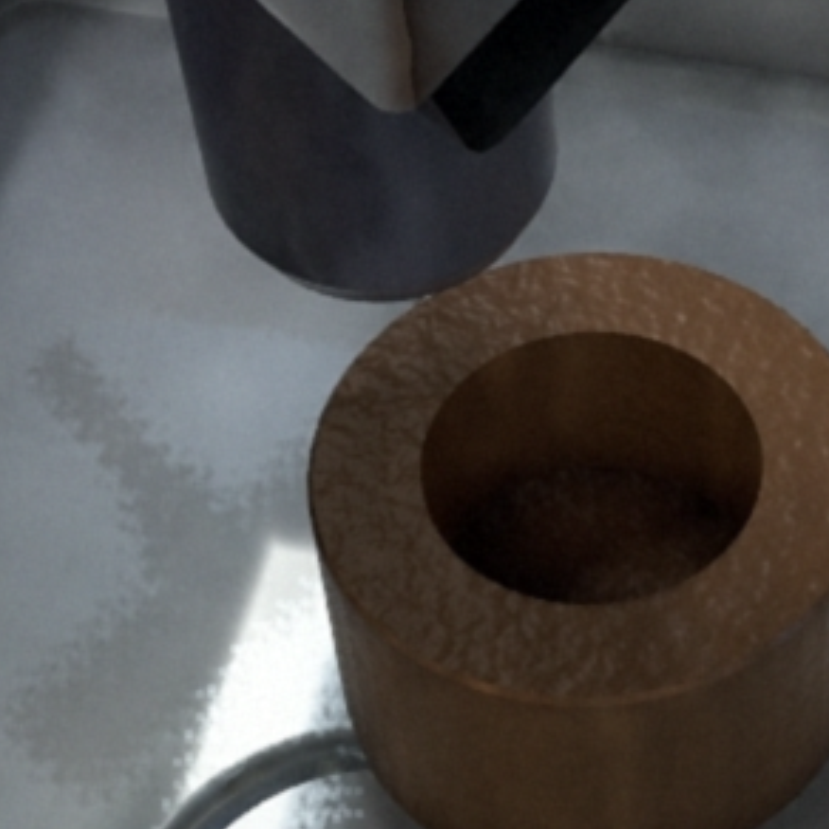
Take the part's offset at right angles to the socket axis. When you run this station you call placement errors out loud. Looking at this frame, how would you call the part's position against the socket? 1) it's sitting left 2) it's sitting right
1
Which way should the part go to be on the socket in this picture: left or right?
right
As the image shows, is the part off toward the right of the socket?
No
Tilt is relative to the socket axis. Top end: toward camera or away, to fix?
away
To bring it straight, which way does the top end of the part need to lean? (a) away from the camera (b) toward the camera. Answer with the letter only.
a
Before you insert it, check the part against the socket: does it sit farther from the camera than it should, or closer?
Farther
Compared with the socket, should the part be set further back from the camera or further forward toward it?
Further forward
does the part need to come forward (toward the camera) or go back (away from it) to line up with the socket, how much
forward, 14 mm
